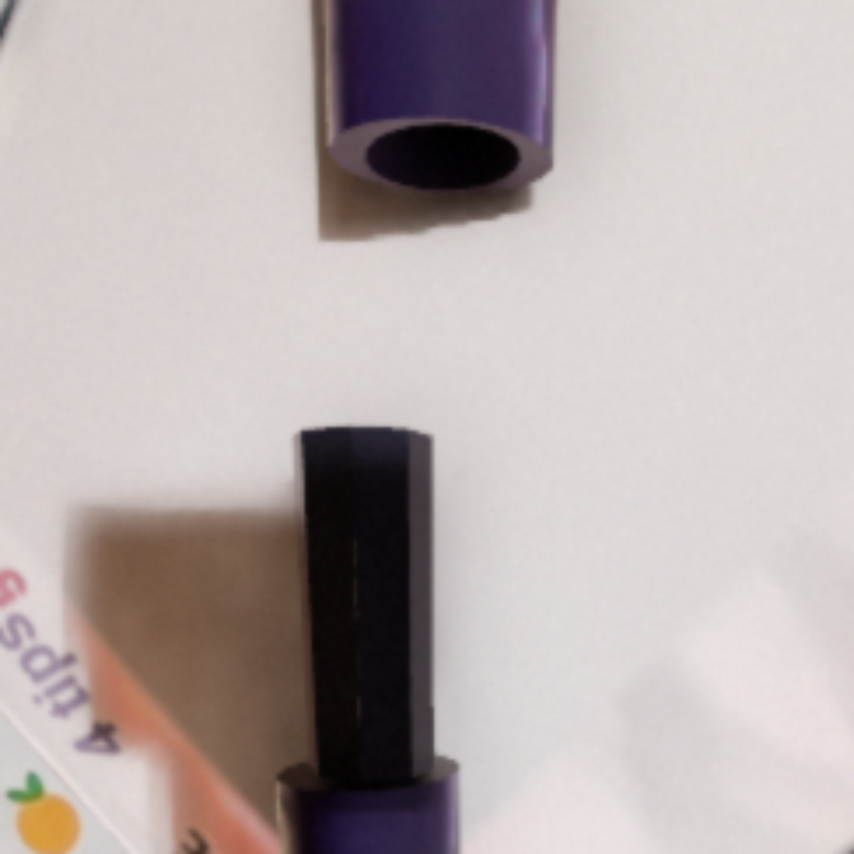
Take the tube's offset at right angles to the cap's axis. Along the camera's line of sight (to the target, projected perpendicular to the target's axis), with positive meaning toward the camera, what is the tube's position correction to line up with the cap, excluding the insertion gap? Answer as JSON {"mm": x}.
{"mm": -4.6}
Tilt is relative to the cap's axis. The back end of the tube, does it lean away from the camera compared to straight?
No
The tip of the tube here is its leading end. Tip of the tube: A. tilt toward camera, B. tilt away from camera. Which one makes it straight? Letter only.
A
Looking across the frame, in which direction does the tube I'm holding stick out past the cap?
To the left.
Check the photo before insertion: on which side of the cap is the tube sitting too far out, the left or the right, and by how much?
The left, 8.0 mm
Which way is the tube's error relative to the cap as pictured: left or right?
Left
